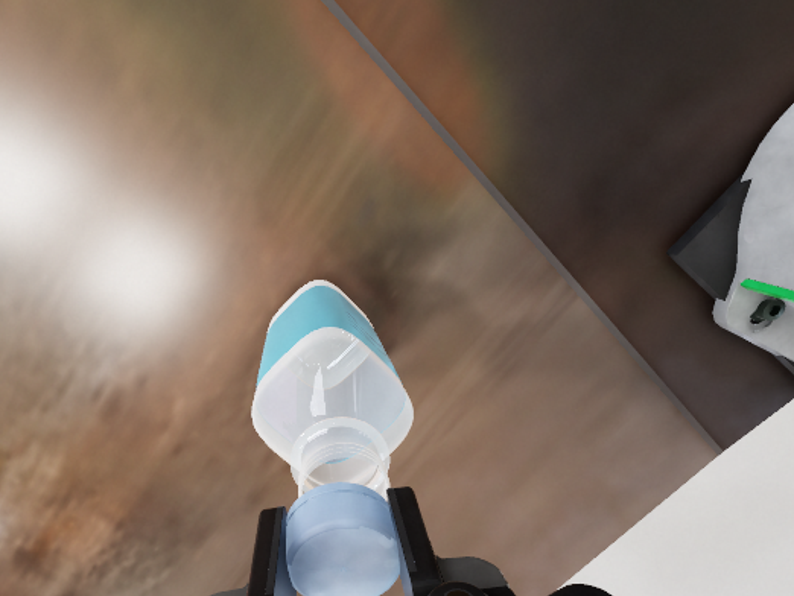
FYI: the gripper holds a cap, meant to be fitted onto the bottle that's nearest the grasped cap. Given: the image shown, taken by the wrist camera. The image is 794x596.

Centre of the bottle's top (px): x=344, y=493
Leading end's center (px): x=339, y=524
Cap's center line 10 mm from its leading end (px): x=342, y=551
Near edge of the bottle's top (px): x=339, y=454
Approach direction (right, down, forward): [-0.03, -0.41, 0.91]
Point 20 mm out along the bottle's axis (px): x=352, y=542
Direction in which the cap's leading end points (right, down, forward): [-0.03, -0.44, 0.90]
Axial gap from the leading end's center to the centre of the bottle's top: 6.0 mm
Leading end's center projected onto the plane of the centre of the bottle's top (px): x=337, y=510
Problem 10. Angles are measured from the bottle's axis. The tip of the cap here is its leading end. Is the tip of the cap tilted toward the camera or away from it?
toward
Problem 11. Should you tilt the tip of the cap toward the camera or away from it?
away
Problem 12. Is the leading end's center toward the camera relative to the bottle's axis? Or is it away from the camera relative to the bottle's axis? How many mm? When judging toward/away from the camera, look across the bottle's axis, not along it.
6.0 mm away
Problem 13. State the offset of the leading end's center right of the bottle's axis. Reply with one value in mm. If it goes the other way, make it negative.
-2.7
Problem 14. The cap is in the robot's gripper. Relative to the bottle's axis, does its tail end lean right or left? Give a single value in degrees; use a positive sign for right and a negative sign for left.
-1
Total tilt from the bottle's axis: 2 degrees
